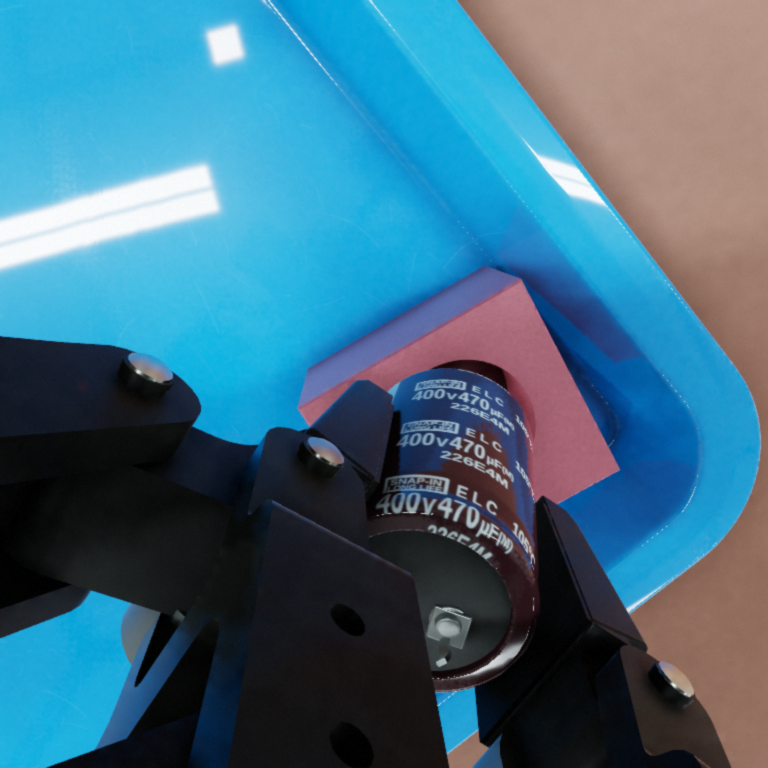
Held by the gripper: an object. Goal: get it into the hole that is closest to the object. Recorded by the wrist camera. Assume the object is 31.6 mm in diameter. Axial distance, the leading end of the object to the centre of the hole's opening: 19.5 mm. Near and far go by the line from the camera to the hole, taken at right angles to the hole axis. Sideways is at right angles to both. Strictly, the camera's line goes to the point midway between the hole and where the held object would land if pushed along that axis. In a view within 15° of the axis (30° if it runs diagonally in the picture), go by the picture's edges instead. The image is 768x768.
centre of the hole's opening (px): [464, 430]
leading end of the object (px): [449, 441]
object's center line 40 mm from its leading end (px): [424, 576]
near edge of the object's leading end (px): [413, 372]
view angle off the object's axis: 29 deg
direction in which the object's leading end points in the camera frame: [0.18, -0.40, 0.90]
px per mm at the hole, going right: 4.5
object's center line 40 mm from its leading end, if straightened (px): [492, 536]
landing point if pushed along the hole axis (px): [436, 412]

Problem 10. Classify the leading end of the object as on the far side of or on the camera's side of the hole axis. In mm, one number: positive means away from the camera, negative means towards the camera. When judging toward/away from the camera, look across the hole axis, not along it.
-7

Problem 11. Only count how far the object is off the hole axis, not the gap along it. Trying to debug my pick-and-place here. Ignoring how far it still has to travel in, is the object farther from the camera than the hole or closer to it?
Closer

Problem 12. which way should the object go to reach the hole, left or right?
right

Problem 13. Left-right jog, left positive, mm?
-4 mm

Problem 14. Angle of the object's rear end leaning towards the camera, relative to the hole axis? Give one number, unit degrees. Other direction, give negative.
-3

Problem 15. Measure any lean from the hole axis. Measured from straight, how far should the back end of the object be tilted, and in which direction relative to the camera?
3°, toward the camera

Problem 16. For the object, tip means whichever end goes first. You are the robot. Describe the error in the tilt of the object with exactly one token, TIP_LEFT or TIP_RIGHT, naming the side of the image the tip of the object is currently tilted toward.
TIP_RIGHT

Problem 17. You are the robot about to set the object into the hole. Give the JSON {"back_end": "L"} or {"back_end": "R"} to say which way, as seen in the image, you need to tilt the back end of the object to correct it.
{"back_end": "R"}
